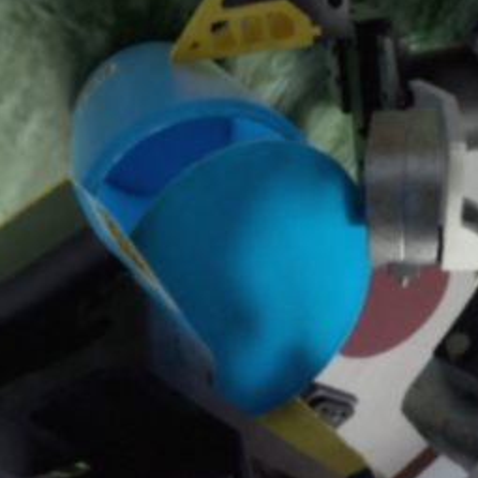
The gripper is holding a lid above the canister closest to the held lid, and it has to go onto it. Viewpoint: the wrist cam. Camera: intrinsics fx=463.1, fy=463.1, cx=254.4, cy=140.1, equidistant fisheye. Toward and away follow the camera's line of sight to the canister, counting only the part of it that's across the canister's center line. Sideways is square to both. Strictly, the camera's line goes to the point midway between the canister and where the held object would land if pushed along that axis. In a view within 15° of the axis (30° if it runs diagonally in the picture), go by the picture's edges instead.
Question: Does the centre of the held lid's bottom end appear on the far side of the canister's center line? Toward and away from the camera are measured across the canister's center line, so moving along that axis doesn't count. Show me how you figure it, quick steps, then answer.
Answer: Leading end at (257, 292), canister at (208, 230)
Gap along the axis ≈ 27.8 mm
Pushed straight on, it lands at (231, 246)
Its miss has a component of 24.2 px away from the camera
Scale that way ≈ 2.16 px/mm
Offset = 24.2 / 2.16 = 11.2 mm
Answer: yes
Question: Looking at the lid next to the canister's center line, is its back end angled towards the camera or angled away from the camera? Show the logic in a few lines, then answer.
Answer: Leading end at (257, 292)
10 mm back along its center line: (276, 304)
If it were straight, that would be at (269, 312)
The difference has a component of 2.2 px towards the camera
At about 2.11 px/mm, that's 2.2 / 2.11 = 1.0 mm
Its back end leans asin(1.0 / 10) = 6° that way, so its leading end points away from the camera
Answer: towards
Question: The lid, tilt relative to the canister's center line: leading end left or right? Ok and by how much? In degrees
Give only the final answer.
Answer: 18° left
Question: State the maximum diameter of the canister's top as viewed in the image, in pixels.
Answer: 247
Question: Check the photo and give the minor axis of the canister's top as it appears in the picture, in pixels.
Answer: 203
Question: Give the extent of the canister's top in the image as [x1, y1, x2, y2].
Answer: [81, 110, 320, 322]
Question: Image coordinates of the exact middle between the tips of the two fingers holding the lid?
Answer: (186, 317)
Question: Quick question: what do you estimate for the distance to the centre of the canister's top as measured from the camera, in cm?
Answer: 16.7 cm
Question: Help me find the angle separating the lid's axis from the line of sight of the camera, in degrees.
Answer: 43
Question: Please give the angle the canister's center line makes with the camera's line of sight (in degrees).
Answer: 36
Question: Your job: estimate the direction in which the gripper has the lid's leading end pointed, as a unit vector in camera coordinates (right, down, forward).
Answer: [-0.57, -0.12, 0.81]
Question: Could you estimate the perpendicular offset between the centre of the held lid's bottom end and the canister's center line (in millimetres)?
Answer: 12.1
